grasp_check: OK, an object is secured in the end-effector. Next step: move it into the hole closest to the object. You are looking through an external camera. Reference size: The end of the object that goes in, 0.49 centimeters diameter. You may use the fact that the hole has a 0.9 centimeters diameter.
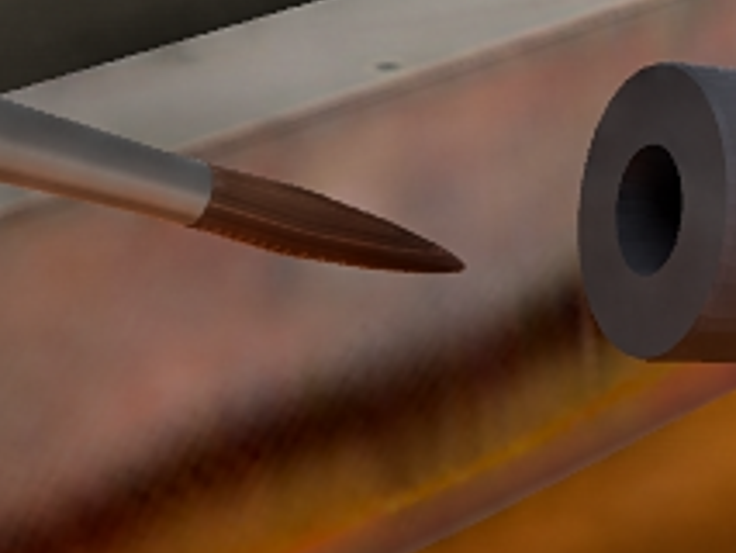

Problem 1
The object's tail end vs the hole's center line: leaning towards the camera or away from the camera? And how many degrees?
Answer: towards, 7 deg

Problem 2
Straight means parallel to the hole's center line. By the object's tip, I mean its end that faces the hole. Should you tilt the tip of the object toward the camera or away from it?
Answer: toward

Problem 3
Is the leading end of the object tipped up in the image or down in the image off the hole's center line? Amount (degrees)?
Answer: down, 11 deg

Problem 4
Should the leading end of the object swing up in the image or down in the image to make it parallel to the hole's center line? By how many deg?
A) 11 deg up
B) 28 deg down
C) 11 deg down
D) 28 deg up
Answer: A
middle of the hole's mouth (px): [648, 209]
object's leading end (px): [463, 267]
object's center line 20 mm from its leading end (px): [172, 188]
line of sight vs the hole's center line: 60 deg
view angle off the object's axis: 58 deg
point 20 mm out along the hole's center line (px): [367, 191]
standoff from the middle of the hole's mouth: 13.2 mm
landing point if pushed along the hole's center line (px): [644, 275]
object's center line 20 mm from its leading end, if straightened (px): [142, 253]
